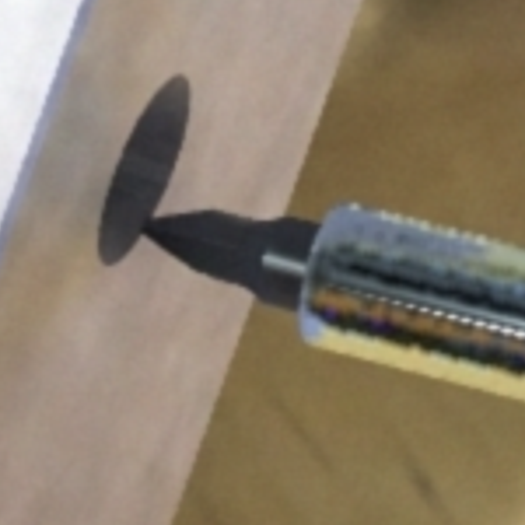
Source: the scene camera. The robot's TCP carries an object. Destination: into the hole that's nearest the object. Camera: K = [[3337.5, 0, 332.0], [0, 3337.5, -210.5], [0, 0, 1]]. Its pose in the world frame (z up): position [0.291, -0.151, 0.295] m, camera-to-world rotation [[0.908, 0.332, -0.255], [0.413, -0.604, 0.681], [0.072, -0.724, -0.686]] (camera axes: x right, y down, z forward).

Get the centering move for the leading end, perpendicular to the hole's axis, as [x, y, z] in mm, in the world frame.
[0.0, 2.9, 2.0]
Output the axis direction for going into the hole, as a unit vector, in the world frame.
[-1.00, 0.00, 0.00]
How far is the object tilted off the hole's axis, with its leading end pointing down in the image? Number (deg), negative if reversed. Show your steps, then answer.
Leading end at (143, 226)
20 mm back along its center line: (428, 298)
If it were straight, that would be at (418, 339)
The difference has a component of 41.3 px up in the image
At about 15.55 px/mm, that's 41.3 / 15.55 = 2.7 mm
Its back end leans asin(2.7 / 20) = 8° that way, so its leading end points down in the image
Final answer: 8
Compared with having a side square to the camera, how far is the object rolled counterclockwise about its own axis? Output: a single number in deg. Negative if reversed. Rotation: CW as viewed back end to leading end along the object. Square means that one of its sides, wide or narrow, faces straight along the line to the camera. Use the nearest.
-2
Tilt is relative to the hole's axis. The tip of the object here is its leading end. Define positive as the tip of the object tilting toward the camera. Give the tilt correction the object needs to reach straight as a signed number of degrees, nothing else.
3
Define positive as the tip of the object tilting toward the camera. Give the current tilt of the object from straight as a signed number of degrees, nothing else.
-3
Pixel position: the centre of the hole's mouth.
(145, 170)
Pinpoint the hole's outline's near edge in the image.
(119, 158)
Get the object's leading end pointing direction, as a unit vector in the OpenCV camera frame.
[-0.94, -0.20, 0.28]
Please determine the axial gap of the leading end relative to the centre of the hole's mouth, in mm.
1.4
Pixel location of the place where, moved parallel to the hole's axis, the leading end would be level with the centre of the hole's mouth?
(124, 218)
